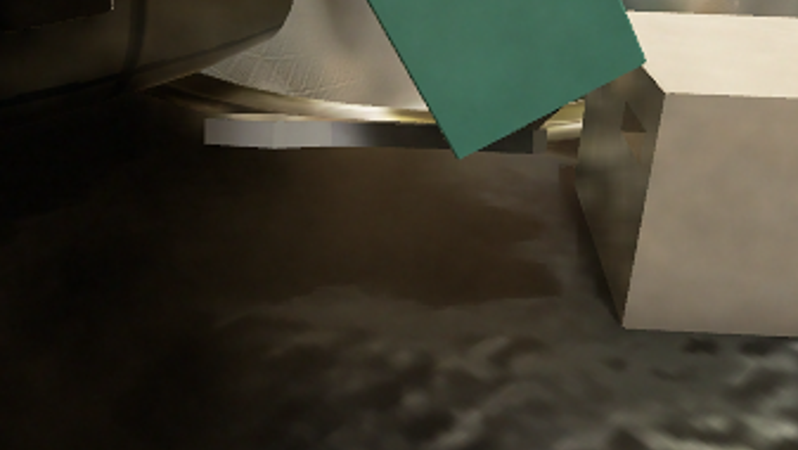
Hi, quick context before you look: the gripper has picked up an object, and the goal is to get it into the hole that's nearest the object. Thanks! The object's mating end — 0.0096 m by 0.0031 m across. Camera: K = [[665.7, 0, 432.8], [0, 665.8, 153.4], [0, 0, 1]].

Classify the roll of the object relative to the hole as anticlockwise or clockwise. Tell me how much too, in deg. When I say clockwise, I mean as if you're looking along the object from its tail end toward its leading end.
19 degrees anticlockwise
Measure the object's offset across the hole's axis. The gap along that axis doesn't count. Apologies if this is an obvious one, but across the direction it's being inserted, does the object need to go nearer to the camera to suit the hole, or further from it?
further
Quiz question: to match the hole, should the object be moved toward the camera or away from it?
Away from it
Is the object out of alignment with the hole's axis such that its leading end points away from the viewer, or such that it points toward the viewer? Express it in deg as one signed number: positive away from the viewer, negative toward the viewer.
0
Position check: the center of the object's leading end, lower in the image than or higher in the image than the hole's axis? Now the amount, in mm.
2 mm lower
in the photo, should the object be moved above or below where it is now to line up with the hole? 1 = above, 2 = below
1
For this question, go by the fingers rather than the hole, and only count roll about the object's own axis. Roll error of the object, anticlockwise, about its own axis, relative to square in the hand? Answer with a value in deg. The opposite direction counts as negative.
+13
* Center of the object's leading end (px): (545, 139)
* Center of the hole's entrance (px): (632, 130)
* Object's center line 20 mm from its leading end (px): (392, 133)
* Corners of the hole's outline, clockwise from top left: (625, 99), (645, 130), (639, 164), (620, 131)
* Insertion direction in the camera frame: [1.00, 0.04, -0.02]
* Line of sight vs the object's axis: 82 degrees
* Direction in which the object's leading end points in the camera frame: [1.00, 0.04, -0.02]
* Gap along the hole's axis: 13 mm
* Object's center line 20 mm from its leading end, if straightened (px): (392, 133)
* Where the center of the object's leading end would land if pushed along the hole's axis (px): (643, 144)
